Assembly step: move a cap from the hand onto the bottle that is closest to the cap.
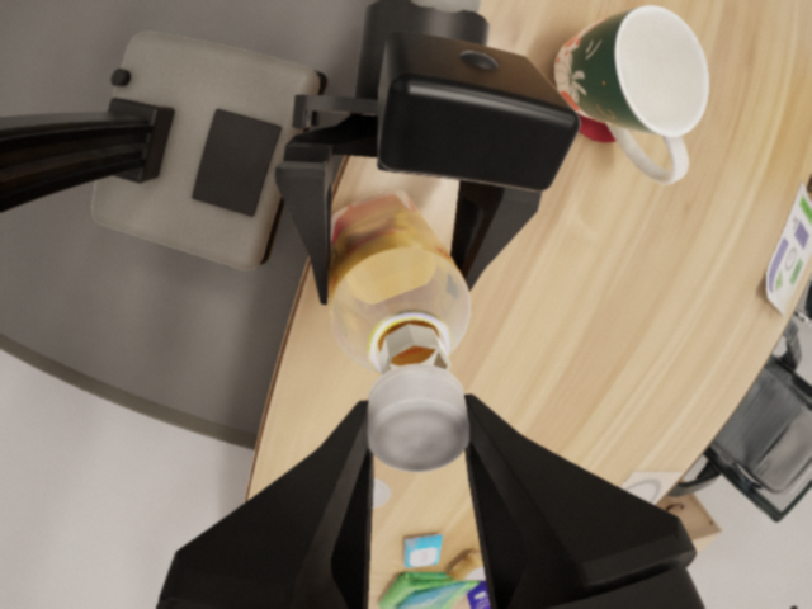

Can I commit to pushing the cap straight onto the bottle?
No. Swing the cap's tail end 7° right, pivoting on its leading end. Move the cap 2.8 mm right. Then push it straight on.

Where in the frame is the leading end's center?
(416, 404)

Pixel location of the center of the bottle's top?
(417, 371)

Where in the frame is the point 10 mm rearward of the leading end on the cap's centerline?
(418, 426)

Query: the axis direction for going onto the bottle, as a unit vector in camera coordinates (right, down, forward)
[-0.14, -0.42, 0.90]

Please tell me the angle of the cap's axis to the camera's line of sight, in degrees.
40

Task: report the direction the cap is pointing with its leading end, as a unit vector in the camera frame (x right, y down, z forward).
[-0.02, -0.42, 0.91]

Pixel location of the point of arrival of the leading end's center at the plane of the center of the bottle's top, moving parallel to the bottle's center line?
(408, 372)
